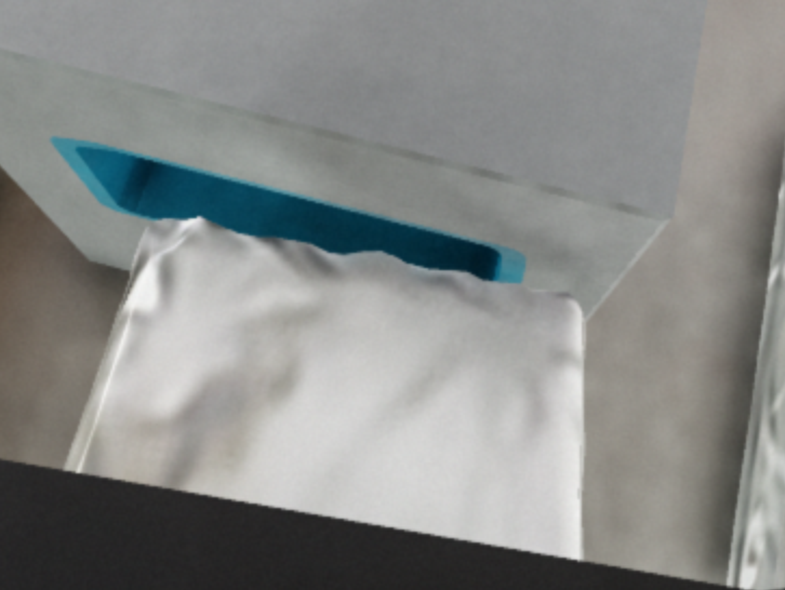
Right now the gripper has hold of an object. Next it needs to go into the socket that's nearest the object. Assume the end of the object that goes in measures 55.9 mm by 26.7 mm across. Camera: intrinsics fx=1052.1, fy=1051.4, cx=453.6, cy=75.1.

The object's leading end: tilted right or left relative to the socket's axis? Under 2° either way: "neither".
left
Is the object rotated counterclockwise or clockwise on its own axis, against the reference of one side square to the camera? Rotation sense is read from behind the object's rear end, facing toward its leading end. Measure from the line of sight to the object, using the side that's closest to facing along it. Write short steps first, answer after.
Across its leading end, its midline runs from (159, 248) to (559, 330)
Square to the camera, that would run from (160, 256) to (563, 324)
So it's rolled about 4° clockwise
Final answer: clockwise
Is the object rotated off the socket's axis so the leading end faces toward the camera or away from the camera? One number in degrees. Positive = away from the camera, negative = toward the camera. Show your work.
If it were straight, the object would be seen about 77° from end-on
It's seen about 59° from end-on
Its rear end leans 77 - 59 = 18° toward the camera, so its leading end points away from the camera
Final answer: 18
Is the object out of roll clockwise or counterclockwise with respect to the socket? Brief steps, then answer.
Across its leading end, its midline runs from (159, 248) to (559, 330)
Matched to the socket, that would run from (160, 261) to (565, 319)
So it's rolled about 6° clockwise
Final answer: clockwise
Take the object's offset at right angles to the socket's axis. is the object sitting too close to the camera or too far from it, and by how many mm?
too close to the camera, 6.6 mm
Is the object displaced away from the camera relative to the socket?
No
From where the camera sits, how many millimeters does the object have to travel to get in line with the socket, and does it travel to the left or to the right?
11.4 mm, to the left
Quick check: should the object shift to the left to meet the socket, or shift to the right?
It should shift to the left.
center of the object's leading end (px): (363, 290)
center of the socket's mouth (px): (294, 228)
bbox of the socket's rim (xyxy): [67, 139, 508, 303]
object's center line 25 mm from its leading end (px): (330, 476)
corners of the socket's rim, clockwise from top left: (67, 139), (508, 250), (487, 303), (118, 209)
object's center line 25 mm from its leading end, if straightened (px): (308, 487)
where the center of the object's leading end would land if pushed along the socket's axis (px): (378, 238)
